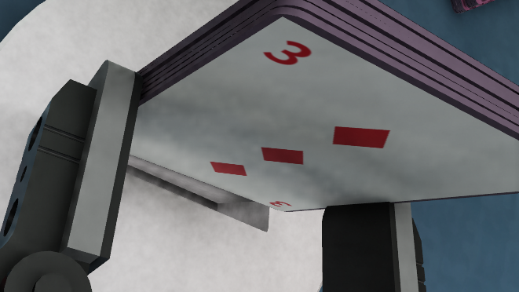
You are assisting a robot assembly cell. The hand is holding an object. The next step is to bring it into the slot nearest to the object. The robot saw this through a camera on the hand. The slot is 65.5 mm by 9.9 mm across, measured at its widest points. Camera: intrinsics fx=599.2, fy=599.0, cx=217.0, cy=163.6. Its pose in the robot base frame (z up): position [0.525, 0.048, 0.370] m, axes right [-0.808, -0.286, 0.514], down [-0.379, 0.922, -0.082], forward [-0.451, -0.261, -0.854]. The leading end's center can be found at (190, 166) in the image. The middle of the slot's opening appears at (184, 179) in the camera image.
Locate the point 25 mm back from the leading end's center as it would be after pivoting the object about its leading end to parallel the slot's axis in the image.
(243, 157)
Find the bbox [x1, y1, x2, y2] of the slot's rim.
[83, 117, 269, 232]
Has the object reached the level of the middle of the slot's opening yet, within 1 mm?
No
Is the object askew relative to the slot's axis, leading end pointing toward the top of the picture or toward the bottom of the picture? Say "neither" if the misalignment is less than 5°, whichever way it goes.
neither
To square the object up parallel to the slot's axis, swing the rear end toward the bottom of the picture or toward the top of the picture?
Down
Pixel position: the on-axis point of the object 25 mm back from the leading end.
(236, 154)
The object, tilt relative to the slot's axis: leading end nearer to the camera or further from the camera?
Further
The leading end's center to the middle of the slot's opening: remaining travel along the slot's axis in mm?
15.8 mm
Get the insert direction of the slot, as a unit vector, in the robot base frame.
[0.00, 0.00, -1.00]
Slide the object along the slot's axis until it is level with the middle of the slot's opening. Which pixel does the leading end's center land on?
(164, 170)
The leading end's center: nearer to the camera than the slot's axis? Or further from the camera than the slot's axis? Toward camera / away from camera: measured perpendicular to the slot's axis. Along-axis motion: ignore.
Nearer
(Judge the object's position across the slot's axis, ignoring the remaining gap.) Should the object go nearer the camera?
No
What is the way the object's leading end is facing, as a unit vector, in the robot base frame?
[-0.08, 0.00, -1.00]
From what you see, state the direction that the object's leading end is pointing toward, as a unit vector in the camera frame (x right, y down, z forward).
[-0.45, 0.11, 0.89]
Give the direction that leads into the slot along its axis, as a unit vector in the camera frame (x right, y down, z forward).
[-0.51, 0.08, 0.85]
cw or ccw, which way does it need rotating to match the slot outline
cw
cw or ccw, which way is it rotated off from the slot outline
ccw
